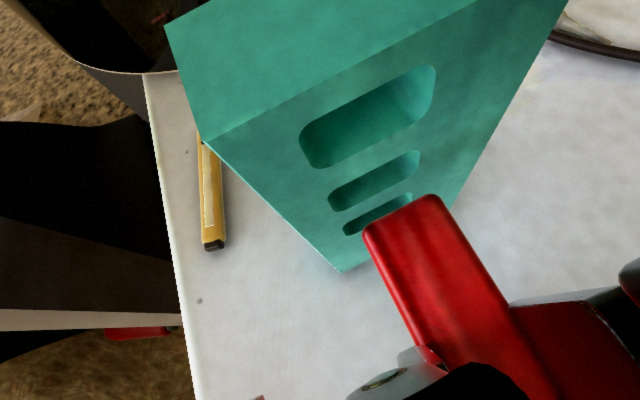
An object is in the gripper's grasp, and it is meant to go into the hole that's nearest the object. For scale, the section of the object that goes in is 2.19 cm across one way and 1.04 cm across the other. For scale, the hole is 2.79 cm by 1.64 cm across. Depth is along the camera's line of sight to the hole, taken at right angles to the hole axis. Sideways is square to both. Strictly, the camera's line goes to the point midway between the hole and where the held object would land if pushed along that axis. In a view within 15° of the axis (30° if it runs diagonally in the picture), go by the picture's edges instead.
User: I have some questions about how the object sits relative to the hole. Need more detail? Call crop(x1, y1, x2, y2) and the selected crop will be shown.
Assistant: crop(230, 60, 570, 400)
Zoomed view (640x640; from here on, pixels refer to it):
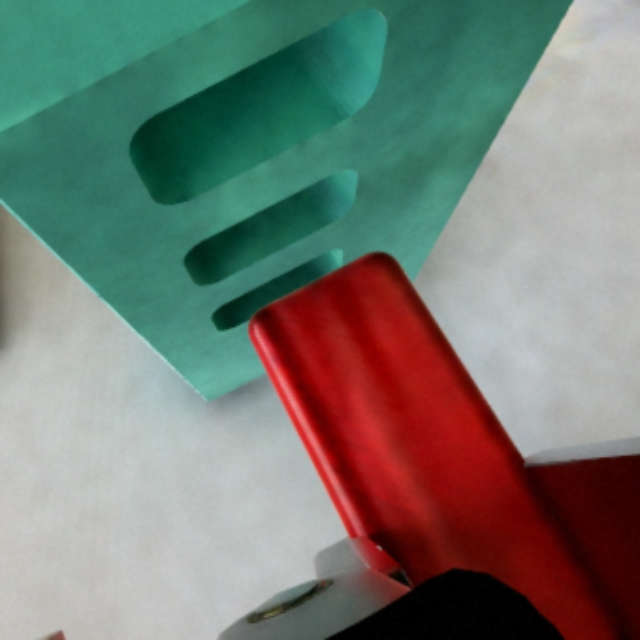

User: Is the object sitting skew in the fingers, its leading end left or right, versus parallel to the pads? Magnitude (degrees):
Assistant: 1° left

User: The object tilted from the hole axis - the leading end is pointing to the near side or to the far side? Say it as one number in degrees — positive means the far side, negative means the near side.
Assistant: -8

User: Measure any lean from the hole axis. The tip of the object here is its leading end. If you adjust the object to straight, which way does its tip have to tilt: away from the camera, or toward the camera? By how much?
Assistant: Away from the camera, 8 degrees

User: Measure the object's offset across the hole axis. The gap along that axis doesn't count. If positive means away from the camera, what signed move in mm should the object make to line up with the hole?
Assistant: +2.5 mm

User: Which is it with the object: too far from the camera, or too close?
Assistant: Too close to the camera, 2.5 mm.

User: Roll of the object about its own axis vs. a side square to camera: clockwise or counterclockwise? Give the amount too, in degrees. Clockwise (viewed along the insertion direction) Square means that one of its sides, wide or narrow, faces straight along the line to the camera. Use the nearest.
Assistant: 8° clockwise

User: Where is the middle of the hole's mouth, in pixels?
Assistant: (272, 231)

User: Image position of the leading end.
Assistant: (311, 284)

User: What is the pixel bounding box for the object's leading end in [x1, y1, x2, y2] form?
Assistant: [241, 239, 387, 324]

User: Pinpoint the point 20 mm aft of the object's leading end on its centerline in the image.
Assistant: (393, 423)

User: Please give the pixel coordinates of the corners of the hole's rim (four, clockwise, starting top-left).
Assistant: (178, 253), (362, 158), (351, 213), (198, 292)

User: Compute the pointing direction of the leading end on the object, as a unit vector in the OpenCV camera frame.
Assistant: [-0.43, -0.85, 0.30]

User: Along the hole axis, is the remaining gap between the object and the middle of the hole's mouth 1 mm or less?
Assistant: no

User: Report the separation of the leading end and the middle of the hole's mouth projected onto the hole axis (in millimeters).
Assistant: 10.7

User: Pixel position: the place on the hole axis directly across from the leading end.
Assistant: (309, 291)

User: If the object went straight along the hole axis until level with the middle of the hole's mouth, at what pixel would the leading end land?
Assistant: (273, 223)

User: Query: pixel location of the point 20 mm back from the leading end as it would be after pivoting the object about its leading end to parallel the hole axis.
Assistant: (398, 422)
